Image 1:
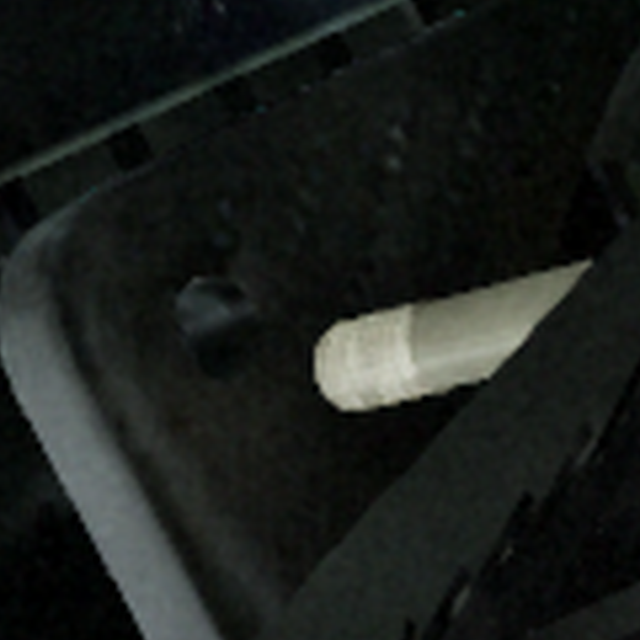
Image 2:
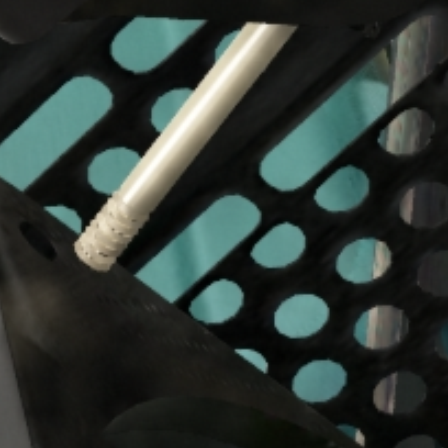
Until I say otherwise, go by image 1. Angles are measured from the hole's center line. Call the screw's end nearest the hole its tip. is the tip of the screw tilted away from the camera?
yes
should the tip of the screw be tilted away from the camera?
no
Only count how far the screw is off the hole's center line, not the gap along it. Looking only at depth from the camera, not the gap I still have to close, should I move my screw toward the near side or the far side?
Toward the near side.
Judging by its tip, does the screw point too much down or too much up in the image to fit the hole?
up
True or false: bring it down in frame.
False
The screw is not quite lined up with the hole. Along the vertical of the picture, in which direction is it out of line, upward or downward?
Downward
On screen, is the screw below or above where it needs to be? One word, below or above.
below
